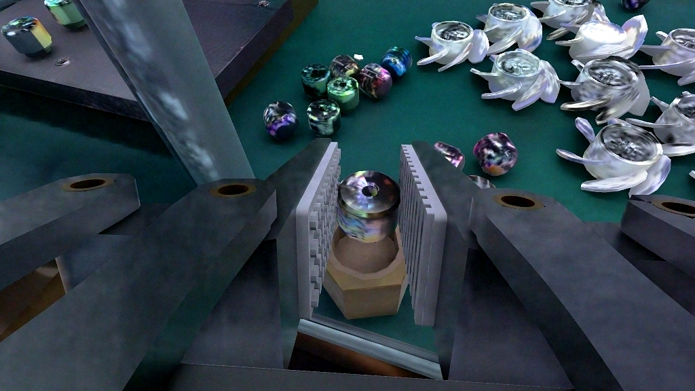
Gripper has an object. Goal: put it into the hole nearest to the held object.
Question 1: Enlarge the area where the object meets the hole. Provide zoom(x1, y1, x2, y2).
zoom(260, 160, 440, 340)
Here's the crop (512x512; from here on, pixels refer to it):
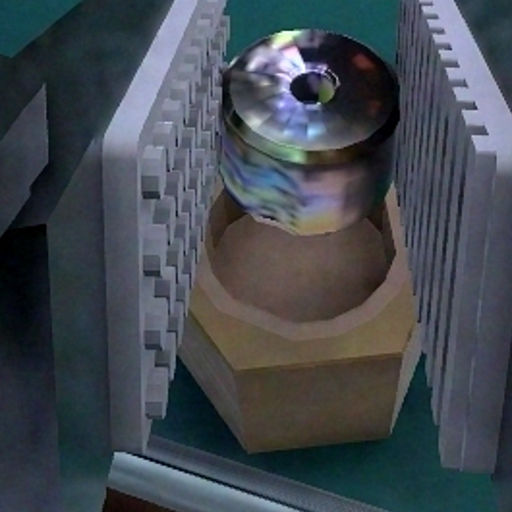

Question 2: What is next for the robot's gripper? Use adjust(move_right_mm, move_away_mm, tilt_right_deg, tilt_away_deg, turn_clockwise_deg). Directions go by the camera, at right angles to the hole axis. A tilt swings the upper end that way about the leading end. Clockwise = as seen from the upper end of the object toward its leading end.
adjust(-0.5, 5.2, -4, -6, 0)

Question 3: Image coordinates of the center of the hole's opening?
(300, 233)

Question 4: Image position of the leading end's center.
(303, 189)

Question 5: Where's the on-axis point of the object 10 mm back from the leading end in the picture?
(308, 131)

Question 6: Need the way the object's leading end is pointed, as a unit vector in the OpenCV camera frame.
[-0.01, 0.68, 0.73]

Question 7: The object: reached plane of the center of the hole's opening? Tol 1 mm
no

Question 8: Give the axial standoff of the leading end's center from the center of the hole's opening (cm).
2.0

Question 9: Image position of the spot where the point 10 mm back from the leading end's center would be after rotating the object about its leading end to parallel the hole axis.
(302, 139)

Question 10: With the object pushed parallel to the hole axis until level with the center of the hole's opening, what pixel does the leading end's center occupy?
(305, 269)
